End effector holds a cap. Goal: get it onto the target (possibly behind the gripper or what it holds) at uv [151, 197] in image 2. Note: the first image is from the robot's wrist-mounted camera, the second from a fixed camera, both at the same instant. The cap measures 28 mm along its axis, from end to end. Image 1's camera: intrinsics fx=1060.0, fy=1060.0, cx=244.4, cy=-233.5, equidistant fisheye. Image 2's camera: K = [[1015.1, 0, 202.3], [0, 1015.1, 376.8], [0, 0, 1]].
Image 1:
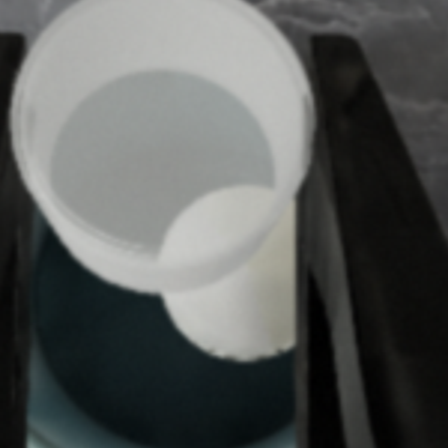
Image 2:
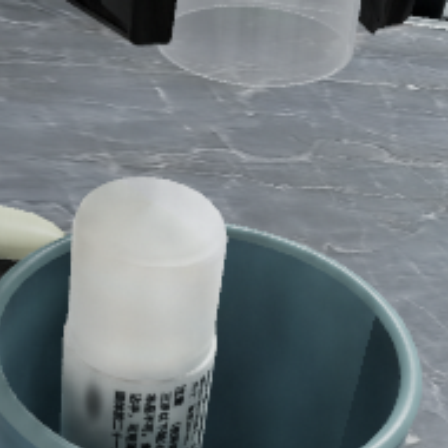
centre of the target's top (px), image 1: [245, 277]
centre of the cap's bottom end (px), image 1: [162, 176]
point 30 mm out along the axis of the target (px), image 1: [248, 253]
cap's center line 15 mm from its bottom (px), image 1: [162, 146]
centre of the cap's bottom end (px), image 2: [254, 42]
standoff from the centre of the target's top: 27 mm
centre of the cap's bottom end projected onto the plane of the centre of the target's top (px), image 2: [227, 222]
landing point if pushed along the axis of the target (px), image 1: [175, 212]
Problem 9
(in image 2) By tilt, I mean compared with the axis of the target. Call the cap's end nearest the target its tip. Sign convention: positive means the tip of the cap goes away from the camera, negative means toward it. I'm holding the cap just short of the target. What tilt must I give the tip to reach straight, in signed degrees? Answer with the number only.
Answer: -2
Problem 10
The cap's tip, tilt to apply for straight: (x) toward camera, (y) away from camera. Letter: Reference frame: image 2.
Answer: x
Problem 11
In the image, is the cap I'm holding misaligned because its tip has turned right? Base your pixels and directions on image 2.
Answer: Yes
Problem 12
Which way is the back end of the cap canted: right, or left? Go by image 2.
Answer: It's canted left.
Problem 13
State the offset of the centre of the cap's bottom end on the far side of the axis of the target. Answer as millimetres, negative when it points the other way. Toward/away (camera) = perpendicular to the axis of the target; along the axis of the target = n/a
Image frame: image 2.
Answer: -5
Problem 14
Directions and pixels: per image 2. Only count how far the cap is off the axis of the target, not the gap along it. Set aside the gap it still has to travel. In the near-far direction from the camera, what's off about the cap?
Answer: It's too near the camera.
